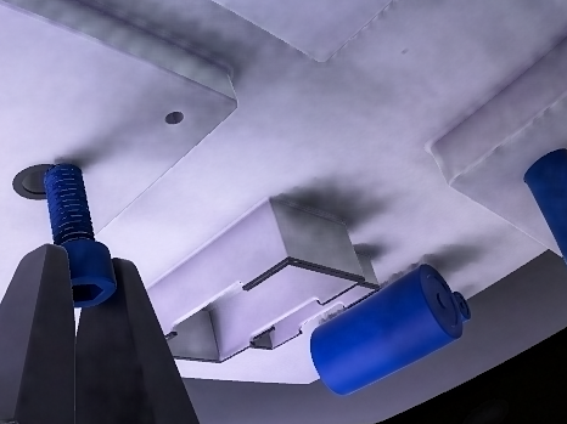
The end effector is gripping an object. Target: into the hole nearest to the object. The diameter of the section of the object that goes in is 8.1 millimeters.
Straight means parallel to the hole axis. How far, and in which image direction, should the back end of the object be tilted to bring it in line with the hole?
2° to the left
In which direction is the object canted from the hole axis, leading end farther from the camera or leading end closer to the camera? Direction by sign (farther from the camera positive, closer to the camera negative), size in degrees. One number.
2
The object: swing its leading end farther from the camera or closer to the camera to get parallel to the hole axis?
closer
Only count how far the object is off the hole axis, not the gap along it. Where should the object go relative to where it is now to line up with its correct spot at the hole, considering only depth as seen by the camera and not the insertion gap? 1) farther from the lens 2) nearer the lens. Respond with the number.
1
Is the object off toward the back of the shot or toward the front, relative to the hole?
Toward the front
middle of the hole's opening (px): [42, 182]
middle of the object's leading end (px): [62, 174]
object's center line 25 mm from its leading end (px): [80, 277]
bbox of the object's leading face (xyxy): [43, 161, 81, 186]
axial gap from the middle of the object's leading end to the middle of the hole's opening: 1.6 mm
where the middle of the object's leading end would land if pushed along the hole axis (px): [61, 168]
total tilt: 2°
